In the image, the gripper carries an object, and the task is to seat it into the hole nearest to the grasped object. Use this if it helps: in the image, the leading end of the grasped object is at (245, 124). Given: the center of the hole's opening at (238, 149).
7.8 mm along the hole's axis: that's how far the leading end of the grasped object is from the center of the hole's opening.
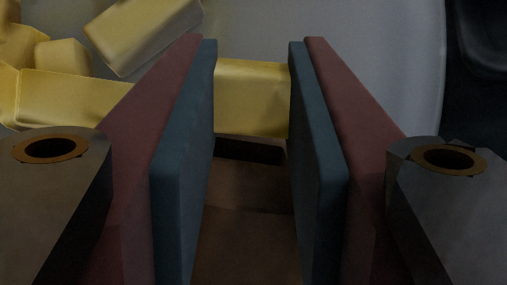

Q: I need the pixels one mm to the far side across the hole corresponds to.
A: 1.4
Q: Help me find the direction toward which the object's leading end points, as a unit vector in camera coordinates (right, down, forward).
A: [-0.07, 0.92, 0.39]
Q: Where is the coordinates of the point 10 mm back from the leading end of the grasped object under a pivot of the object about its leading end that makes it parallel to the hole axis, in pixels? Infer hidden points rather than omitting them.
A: (253, 76)
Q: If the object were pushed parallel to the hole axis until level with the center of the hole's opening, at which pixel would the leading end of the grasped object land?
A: (239, 160)
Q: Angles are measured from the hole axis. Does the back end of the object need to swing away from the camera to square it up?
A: Yes
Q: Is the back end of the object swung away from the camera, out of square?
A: No
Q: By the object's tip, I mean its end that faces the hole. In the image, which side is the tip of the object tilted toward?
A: Right
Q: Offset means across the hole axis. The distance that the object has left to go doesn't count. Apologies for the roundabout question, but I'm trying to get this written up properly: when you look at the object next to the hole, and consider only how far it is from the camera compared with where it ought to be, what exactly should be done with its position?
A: Move it farther from the camera
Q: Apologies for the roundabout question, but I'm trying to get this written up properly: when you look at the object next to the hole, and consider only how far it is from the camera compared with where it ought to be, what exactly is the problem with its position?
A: It's too close to the camera
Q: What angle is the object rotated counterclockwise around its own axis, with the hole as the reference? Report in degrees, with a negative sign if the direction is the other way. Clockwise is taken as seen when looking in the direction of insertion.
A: -6
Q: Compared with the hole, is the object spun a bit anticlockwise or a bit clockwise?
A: clockwise
